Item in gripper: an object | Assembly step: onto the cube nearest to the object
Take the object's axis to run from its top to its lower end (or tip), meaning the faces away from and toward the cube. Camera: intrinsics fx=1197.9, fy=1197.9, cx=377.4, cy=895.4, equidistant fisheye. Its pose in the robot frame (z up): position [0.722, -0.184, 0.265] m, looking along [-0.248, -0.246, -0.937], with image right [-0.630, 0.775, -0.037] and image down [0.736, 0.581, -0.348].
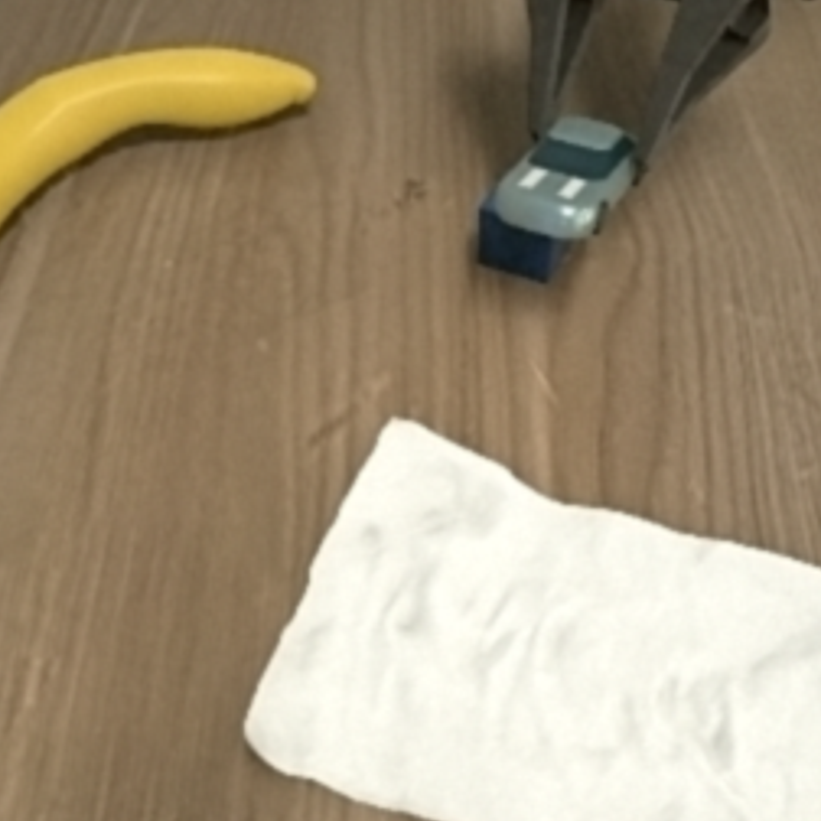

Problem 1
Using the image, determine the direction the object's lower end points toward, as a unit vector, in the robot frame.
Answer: [0.17, 0.06, -0.98]
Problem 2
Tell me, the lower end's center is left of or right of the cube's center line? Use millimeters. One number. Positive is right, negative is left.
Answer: 13.2
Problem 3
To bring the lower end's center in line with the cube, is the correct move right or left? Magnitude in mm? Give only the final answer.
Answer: 13.2 mm left
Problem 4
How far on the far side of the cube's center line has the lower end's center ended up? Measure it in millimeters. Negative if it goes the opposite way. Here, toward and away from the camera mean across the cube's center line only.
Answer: -9.8
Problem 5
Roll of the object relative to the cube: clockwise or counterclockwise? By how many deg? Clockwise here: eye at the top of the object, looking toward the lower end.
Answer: 1° clockwise
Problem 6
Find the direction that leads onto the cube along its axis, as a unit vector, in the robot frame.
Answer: [0.00, 0.00, -1.00]
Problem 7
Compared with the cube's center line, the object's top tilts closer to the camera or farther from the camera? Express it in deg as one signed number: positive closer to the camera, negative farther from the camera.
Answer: -10
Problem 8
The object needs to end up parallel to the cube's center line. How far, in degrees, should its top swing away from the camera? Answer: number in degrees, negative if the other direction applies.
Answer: -10
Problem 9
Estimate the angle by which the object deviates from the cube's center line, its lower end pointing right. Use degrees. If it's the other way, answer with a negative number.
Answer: -2
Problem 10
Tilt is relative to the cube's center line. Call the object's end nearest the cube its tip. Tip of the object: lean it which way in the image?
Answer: Right
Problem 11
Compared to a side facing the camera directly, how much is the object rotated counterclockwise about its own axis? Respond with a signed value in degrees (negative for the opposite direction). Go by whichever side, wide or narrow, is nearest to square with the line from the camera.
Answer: -15
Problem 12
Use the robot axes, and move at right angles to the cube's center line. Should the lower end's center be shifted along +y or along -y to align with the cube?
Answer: -y
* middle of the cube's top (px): (529, 196)
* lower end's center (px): (571, 194)
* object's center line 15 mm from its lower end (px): (577, 153)
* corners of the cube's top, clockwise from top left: (505, 167), (580, 187), (554, 228), (476, 207)
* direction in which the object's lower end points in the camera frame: [-0.03, 0.50, 0.87]
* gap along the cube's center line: 9.6 mm
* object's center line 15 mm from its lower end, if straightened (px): (575, 157)
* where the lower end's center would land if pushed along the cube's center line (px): (569, 218)
